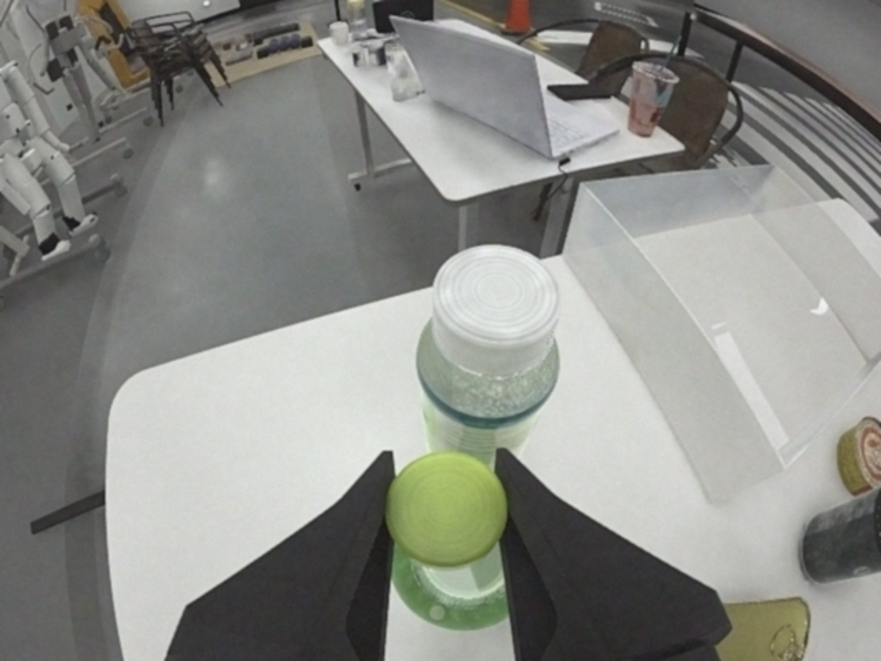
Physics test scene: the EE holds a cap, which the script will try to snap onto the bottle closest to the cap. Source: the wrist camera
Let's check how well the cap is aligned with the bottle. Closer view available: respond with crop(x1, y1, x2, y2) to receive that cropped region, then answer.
crop(320, 400, 550, 630)
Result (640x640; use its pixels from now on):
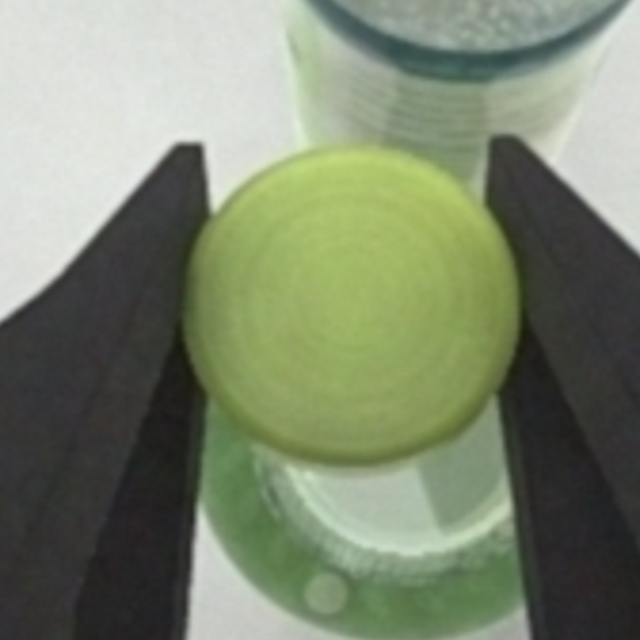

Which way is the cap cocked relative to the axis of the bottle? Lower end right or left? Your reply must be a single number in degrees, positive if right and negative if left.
0

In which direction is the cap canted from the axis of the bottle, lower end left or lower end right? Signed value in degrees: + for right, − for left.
0

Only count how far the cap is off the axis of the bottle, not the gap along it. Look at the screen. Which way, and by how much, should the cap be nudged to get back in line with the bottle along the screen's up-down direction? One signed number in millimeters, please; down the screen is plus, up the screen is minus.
+9 mm

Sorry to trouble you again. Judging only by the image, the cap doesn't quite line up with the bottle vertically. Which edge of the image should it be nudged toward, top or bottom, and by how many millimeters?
Bottom, 9 mm

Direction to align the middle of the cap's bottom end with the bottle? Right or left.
Right

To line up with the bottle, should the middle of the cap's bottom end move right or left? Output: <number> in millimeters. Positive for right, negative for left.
6
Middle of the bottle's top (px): (414, 423)
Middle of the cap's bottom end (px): (351, 323)
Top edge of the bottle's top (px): (412, 307)
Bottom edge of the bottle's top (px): (416, 541)
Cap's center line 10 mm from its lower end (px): (351, 302)
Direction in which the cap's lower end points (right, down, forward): [0.02, 0.60, 0.80]
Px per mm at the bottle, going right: 9.5
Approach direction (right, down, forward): [0.02, 0.57, 0.82]

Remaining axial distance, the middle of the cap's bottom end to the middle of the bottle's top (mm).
Unclear from nearly end-on: about 8 to 21 mm. A look from the side would help.
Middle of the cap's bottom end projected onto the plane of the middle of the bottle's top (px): (352, 343)
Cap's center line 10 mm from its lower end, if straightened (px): (351, 306)
